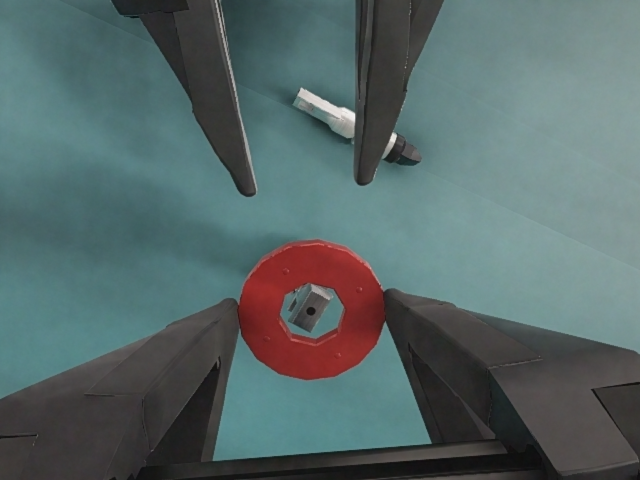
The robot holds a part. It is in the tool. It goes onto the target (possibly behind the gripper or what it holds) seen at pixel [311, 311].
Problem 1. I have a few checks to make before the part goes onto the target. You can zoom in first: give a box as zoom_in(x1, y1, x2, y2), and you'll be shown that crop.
zoom_in(180, 220, 410, 450)
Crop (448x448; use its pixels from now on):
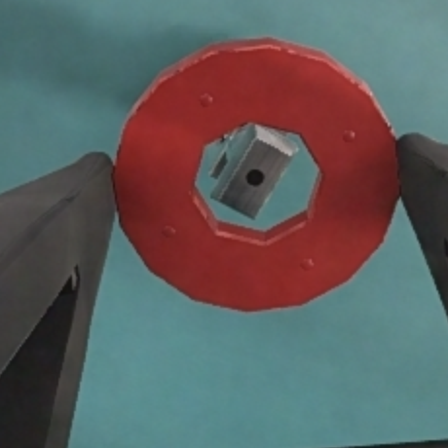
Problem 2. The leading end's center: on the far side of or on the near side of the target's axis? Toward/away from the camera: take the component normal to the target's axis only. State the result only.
Near side
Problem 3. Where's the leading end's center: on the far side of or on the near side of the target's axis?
Near side
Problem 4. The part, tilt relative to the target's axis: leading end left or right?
Right
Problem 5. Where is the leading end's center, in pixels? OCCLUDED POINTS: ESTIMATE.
(256, 171)
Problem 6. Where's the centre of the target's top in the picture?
(255, 177)
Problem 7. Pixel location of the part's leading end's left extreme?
(116, 195)
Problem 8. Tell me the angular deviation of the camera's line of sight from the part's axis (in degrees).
23°
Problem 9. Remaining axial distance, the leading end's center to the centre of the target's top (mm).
12.3 mm
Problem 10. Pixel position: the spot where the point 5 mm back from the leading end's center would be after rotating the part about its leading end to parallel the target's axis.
(258, 183)
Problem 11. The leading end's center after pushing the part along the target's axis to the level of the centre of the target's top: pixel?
(251, 144)
